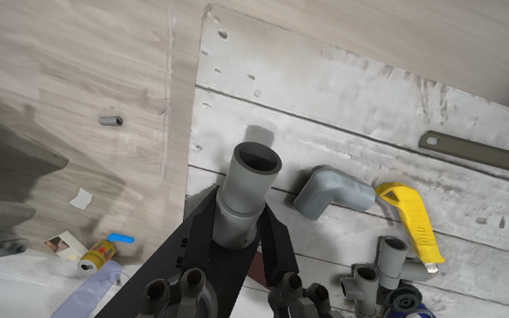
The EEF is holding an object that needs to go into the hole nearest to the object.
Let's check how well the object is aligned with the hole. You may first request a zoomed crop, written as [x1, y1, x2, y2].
[130, 130, 310, 310]
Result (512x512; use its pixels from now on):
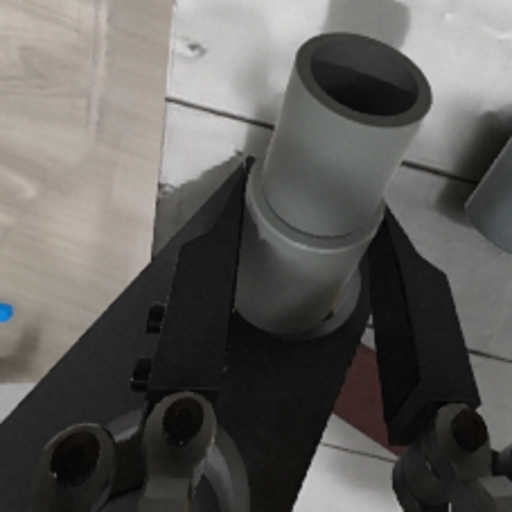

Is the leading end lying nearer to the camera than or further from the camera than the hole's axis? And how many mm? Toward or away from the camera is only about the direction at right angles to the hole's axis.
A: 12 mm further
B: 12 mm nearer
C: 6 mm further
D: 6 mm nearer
D

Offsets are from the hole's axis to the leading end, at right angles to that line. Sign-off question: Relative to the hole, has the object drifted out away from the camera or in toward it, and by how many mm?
In toward the camera, 6 mm

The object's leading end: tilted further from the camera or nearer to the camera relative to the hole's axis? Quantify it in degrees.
2° further

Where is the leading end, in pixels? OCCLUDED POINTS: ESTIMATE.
[283, 274]

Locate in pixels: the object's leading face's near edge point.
[263, 330]

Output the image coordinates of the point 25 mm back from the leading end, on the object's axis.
[303, 225]

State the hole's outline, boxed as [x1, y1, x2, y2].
[238, 224, 349, 328]

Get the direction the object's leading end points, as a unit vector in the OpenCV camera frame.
[-0.30, 0.74, 0.60]

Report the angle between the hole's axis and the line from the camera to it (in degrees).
33

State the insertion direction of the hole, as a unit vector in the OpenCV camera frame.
[-0.26, 0.78, 0.57]

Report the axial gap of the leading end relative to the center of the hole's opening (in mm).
5

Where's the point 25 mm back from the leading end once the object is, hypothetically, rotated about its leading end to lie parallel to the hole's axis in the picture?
[300, 221]

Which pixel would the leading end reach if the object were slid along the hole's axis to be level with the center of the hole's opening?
[280, 284]

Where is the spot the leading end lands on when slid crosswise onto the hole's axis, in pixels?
[299, 261]

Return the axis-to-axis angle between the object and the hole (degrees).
3
